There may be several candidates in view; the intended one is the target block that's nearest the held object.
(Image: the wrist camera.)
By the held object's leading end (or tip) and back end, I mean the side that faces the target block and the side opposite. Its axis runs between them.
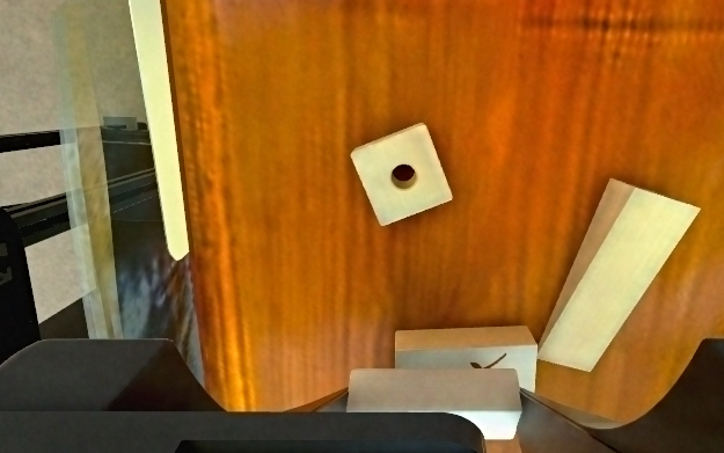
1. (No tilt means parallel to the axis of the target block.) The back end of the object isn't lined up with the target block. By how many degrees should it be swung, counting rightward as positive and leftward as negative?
+7°

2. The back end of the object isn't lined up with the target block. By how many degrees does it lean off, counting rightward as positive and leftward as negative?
-7°

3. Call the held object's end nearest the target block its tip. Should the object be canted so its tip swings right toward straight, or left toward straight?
Left

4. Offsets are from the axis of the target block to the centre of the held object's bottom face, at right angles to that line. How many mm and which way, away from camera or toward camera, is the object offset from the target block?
9.6 mm toward the camera.

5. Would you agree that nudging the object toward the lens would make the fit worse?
Yes

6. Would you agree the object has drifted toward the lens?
Yes

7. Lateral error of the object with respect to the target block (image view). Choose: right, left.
Left

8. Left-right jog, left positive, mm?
-13.9 mm

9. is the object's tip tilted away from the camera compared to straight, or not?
no
